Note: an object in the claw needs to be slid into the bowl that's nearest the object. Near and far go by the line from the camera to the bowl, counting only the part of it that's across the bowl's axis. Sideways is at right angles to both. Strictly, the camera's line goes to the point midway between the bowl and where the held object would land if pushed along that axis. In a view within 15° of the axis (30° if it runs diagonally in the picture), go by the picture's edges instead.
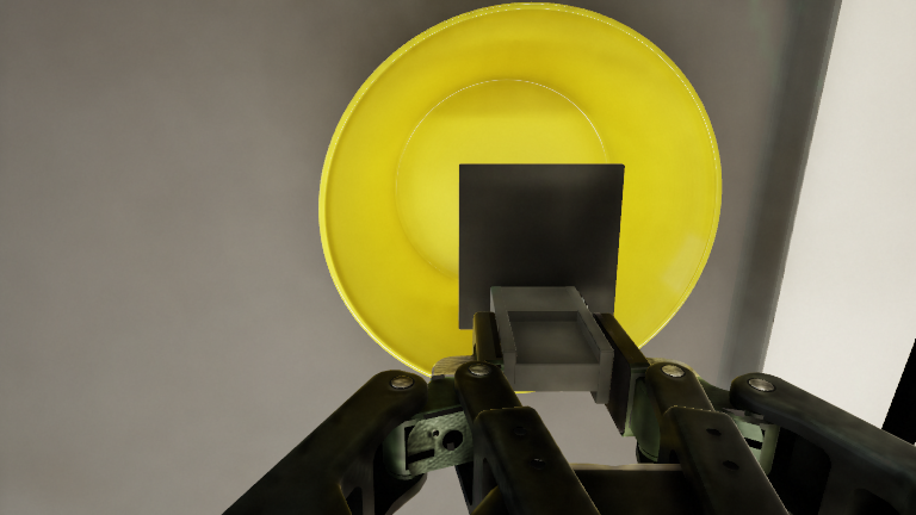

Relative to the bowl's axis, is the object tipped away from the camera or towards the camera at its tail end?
towards

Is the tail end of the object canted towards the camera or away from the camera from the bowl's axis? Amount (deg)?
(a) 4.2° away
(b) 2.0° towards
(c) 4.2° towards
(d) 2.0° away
c

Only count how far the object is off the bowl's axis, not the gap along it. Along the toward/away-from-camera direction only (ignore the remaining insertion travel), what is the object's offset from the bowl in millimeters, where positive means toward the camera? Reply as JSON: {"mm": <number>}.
{"mm": 4.4}

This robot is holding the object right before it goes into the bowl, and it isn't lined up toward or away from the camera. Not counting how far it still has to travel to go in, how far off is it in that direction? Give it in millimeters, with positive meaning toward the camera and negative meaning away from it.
+4.4 mm

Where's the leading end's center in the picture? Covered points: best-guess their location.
(536,246)

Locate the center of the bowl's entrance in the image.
(522,226)

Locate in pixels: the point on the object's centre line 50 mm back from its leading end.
(564,298)

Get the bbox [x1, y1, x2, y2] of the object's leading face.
[458, 163, 623, 320]

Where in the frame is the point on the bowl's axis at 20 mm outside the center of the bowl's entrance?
(530,242)

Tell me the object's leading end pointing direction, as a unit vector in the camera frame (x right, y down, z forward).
[-0.01, -0.31, 0.95]

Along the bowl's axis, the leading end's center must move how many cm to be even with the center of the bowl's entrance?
3.66 cm

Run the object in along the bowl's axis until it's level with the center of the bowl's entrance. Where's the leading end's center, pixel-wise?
(520,217)
